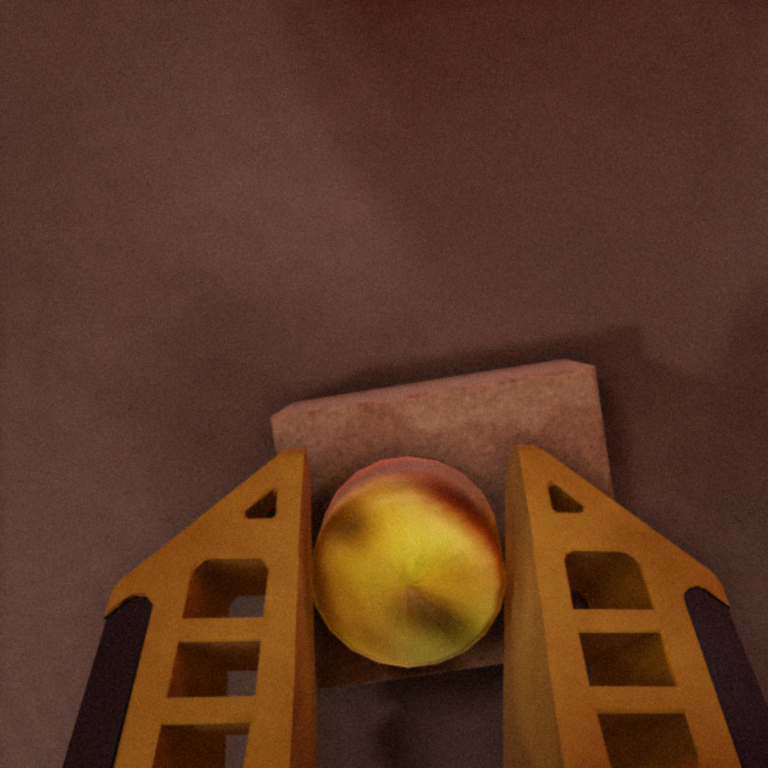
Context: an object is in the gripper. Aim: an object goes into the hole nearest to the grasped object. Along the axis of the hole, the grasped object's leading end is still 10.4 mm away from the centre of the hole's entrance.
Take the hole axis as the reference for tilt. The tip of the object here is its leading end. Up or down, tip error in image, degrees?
Up 9°
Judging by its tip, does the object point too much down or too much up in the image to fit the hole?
up
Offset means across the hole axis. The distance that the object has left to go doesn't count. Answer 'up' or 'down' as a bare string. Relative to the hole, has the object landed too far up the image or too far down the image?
up
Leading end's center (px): (409, 539)
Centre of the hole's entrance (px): (410, 539)
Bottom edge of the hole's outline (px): (410, 622)
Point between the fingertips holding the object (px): (410, 452)
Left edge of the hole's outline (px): (326, 538)
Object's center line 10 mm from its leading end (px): (408, 565)
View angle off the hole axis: 15°
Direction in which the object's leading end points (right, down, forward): [0.05, -0.23, 0.97]
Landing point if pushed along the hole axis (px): (409, 525)
